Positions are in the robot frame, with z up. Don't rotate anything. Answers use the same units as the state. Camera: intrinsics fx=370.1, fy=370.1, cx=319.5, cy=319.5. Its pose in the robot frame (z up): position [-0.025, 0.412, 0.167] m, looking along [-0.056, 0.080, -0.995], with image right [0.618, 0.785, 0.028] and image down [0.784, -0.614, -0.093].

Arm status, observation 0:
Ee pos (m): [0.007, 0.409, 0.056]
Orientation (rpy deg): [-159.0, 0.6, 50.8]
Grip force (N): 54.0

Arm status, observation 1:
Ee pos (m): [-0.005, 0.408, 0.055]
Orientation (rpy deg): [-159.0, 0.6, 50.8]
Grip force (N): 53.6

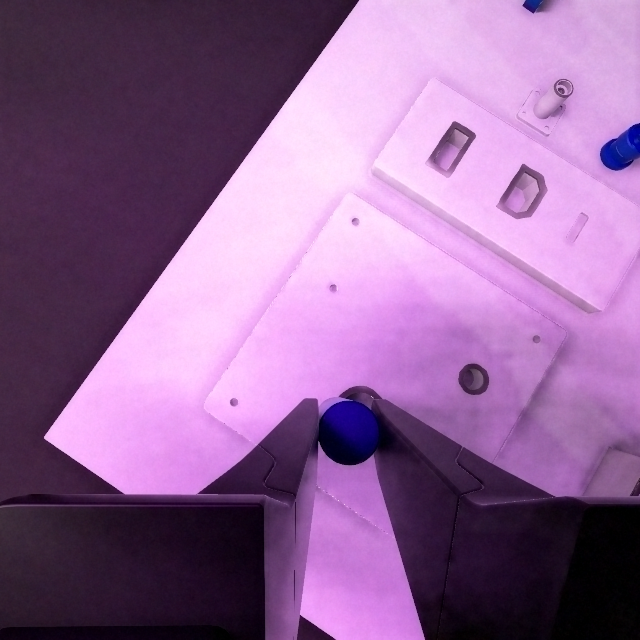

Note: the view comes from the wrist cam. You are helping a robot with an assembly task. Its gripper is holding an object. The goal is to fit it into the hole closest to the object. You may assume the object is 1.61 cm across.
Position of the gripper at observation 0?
[0.007, 0.409, 0.056]
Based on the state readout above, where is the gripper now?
[-0.005, 0.408, 0.055]
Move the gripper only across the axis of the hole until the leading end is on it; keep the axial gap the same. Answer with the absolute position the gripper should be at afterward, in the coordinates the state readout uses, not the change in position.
[0.001, 0.416, 0.055]
